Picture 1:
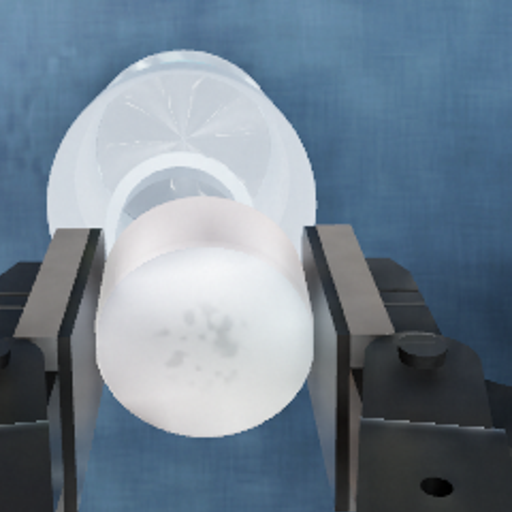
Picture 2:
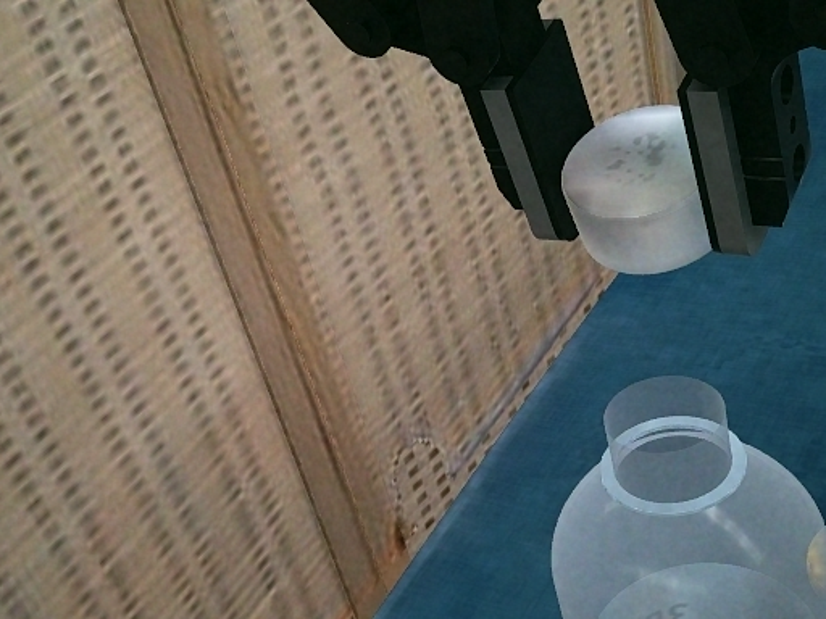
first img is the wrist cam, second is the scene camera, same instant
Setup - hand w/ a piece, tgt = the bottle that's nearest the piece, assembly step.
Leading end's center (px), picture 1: (203, 288)
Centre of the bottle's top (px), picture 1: (180, 227)
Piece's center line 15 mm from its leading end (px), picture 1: (204, 346)
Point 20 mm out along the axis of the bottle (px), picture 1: (179, 250)
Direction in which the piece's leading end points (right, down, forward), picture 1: [0.01, -0.28, 0.96]
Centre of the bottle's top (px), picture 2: (671, 462)
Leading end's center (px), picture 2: (658, 215)
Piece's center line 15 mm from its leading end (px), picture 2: (639, 158)
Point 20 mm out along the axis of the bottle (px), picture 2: (659, 389)
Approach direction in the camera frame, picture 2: [0.24, 0.82, 0.53]
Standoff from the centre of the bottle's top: 60 mm
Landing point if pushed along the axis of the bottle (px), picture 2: (695, 454)
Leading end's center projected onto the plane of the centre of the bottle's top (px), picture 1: (199, 209)
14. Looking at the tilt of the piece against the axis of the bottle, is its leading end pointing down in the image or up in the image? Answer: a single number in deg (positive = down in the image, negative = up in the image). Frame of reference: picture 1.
-15.1
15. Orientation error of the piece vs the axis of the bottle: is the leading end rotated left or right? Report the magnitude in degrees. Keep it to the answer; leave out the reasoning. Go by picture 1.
Right, 0.1°
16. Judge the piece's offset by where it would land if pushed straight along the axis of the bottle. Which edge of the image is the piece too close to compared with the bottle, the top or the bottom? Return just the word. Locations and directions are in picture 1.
top
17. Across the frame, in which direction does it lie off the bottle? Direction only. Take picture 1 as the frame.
right
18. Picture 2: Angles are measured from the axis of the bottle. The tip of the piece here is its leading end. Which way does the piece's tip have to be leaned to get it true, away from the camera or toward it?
Toward
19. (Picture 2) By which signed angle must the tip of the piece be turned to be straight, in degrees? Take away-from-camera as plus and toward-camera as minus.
-13.4°
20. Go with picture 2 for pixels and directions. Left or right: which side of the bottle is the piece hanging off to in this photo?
right
